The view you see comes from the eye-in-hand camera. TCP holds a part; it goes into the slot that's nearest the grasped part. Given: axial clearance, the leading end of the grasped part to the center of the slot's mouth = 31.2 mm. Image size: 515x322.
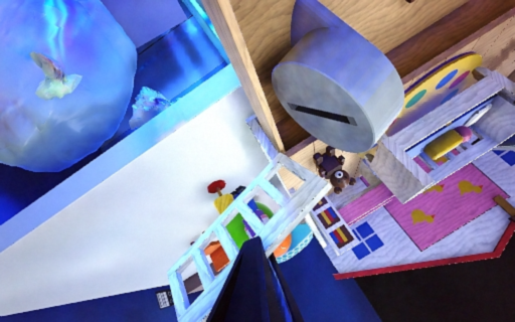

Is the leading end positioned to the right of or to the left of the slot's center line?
right
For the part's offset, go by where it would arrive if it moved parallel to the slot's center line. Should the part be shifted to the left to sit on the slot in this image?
Yes
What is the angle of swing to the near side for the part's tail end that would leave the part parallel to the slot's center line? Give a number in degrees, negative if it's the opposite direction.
3
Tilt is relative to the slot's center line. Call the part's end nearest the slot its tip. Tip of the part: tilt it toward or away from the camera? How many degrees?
Away, 3°
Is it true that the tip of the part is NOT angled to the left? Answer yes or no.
yes
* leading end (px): [303, 167]
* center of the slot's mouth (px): [317, 112]
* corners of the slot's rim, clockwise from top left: [291, 103], [346, 116], [350, 123], [294, 109]
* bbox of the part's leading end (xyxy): [279, 151, 332, 187]
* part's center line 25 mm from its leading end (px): [273, 199]
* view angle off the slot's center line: 65°
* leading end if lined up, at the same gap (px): [284, 151]
